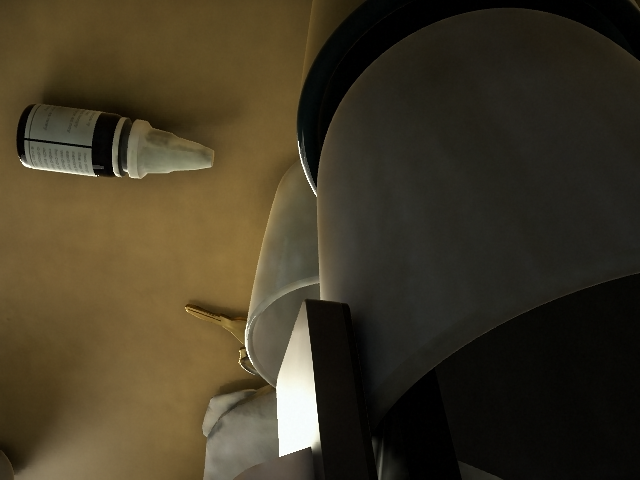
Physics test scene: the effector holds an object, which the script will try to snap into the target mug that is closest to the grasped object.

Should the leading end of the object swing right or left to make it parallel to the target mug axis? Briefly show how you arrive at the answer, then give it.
Leading end at (475, 157)
50 mm back along its center line: (547, 304)
If it were straight, that would be at (502, 311)
The difference has a component of 44.9 px right
At about 5.51 px/mm, that's 44.9 / 5.51 = 8.1 mm
Its rear end leans asin(8.1 / 50) = 9° that way, so its leading end points left
=> right

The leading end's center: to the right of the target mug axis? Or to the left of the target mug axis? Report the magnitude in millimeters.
left, 1.0 mm

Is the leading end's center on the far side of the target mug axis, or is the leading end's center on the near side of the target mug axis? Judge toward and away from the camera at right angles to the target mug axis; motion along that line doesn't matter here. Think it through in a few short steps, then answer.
Leading end at (475, 157), target mug at (477, 142)
Gap along the axis ≈ 14.9 mm
Pushed straight in, it lands at (469, 123)
Its miss has a component of 19.9 px to the near side
Scale that way ≈ 3.22 px/mm
Offset = 19.9 / 3.22 = 6.2 mm
=> near side
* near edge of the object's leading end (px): (449, 14)
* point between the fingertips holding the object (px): (346, 345)
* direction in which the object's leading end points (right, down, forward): [-0.10, -0.64, 0.76]
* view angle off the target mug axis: 35°
